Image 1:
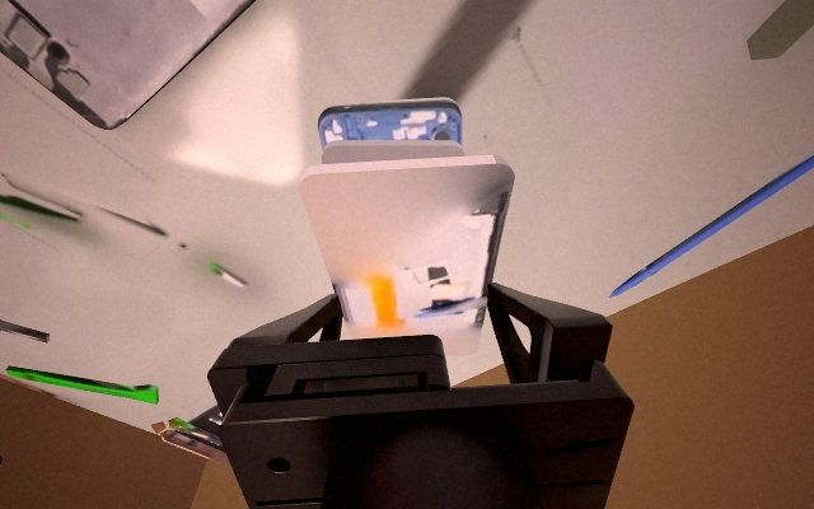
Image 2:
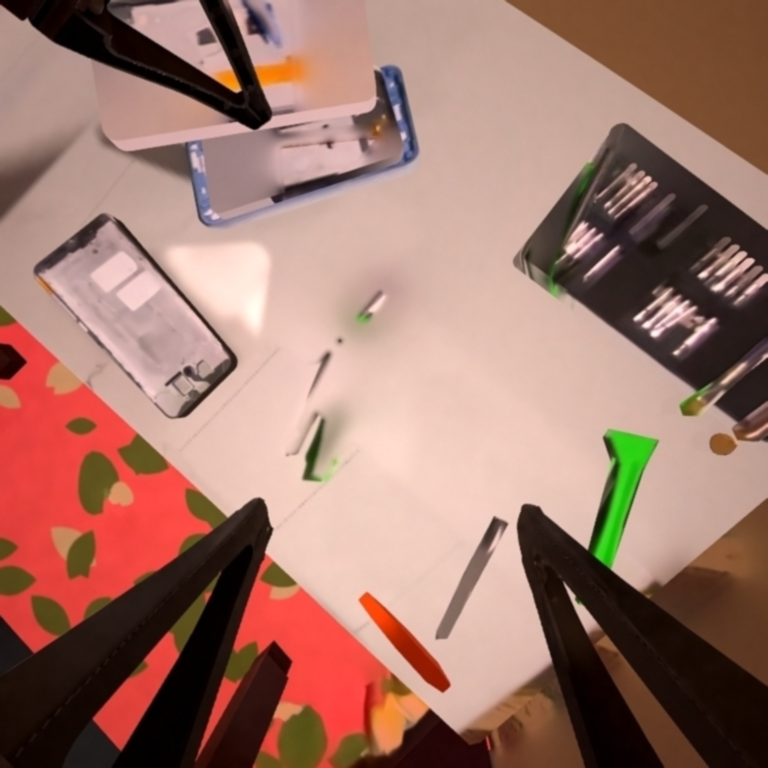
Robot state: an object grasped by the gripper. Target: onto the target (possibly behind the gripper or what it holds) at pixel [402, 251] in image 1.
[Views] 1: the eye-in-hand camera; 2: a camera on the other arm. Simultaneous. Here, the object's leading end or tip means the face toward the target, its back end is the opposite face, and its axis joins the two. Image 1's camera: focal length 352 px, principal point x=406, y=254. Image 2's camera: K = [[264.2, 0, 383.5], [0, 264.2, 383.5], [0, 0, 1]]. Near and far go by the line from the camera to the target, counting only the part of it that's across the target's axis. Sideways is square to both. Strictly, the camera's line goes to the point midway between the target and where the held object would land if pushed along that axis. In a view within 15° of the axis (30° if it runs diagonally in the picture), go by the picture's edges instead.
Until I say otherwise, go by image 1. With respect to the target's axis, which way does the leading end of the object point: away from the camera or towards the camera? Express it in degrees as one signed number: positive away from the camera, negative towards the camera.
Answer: -7
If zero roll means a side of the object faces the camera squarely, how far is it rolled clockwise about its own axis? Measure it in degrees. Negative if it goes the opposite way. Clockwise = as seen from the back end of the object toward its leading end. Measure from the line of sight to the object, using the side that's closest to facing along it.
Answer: 1
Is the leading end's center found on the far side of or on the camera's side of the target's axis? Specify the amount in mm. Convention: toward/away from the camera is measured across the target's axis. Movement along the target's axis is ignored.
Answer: Camera's side, 12.6 mm
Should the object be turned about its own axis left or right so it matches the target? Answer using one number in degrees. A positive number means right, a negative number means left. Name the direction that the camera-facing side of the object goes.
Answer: 0
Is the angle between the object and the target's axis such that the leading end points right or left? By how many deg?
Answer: Left, 1 degree
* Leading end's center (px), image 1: x=412, y=284
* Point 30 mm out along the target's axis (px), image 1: x=403, y=285
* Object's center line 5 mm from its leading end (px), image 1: x=413, y=291
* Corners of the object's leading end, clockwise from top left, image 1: x=296, y=165, x=514, y=150, x=475, y=346, x=358, y=354
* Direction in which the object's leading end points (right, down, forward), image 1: [-0.05, -0.74, 0.67]
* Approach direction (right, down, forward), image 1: [-0.04, -0.65, 0.76]
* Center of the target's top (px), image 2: x=295, y=139
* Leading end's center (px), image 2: x=243, y=66
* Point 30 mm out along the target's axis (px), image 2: x=275, y=92
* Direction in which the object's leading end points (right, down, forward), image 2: [-0.05, 0.07, 1.00]
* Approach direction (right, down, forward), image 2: [0.08, 0.03, 1.00]
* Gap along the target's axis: 41.7 mm
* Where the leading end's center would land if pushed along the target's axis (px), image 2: x=278, y=137
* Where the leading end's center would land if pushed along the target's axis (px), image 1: x=409, y=235
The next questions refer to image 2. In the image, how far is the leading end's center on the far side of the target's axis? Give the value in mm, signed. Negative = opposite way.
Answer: 7.7
